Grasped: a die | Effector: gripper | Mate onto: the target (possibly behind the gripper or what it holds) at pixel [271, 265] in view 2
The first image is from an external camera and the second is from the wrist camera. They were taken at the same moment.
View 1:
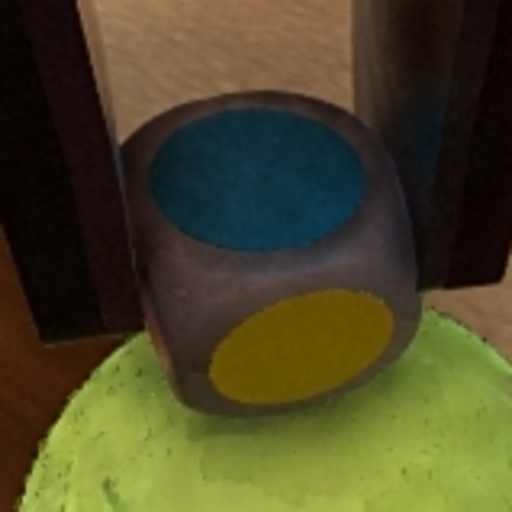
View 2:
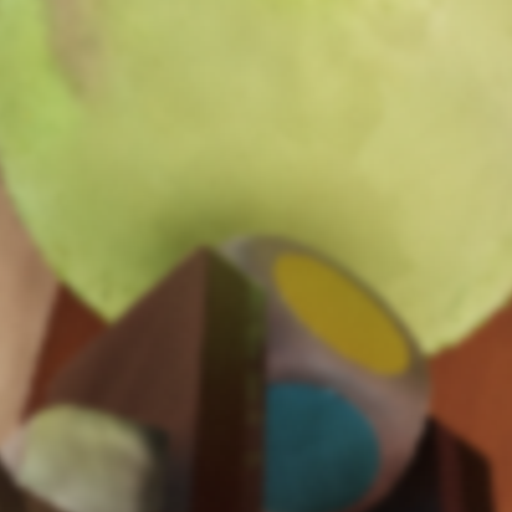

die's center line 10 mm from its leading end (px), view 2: [276, 390]
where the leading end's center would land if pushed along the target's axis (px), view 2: [273, 305]
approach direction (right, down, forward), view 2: [0.12, -0.57, 0.81]
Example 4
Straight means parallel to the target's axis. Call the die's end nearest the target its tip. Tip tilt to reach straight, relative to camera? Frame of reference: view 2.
5.6° toward the camera.
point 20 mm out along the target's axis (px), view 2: [258, 410]
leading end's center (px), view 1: [267, 329]
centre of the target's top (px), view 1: [311, 374]
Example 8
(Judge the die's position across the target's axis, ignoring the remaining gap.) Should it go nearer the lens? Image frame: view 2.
Yes
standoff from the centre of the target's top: 3.1 mm
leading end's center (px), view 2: [271, 326]
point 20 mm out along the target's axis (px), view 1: [312, 195]
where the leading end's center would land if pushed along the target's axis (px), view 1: [268, 352]
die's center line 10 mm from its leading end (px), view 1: [265, 254]
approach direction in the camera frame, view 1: [-0.08, 0.60, 0.79]
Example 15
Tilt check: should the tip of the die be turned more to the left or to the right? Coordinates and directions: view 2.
right
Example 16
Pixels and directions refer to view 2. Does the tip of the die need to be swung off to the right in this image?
Yes.
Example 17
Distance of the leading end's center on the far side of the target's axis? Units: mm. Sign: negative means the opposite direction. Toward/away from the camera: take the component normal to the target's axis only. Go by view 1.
2.7
